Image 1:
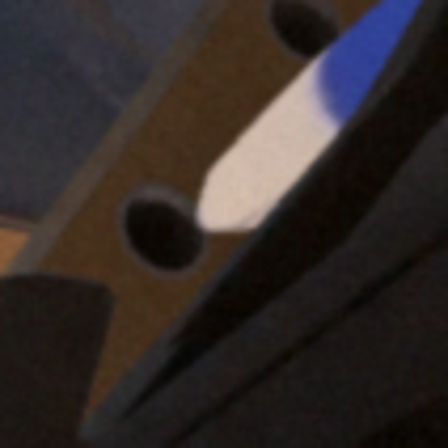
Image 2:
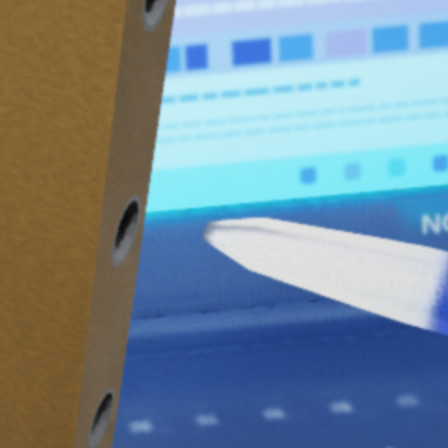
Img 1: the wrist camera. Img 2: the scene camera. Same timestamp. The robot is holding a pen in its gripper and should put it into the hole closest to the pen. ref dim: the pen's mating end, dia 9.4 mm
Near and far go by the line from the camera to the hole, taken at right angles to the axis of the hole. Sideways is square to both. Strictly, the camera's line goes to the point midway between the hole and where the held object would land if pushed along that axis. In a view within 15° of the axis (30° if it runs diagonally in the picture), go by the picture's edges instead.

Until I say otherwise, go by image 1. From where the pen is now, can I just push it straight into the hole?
Not yet. Shift the pen 2.5 mm toward the top of the picture and 4.6 mm to the far side. Then slide it straight in.
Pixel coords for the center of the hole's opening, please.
(164, 230)
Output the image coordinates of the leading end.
(206, 220)
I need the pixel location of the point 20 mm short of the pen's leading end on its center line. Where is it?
(292, 150)
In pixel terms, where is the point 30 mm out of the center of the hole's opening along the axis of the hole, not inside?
(284, 118)
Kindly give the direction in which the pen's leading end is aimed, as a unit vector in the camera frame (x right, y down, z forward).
[-0.45, 0.51, 0.73]
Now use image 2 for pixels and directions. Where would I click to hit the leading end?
(206, 230)
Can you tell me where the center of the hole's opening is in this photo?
(126, 230)
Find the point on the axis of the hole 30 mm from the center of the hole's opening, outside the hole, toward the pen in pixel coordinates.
(305, 282)
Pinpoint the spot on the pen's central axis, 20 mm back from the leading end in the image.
(333, 263)
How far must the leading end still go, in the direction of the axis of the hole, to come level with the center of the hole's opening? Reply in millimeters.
13.5 mm
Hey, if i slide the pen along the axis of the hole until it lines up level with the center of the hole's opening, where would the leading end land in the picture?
(126, 208)
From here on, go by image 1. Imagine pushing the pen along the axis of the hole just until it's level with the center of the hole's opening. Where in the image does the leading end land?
(154, 267)
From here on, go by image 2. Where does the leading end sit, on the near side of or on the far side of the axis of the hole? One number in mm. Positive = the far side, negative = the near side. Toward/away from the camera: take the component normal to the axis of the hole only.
-3.9
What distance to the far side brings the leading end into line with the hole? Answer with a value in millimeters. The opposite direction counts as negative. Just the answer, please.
3.9
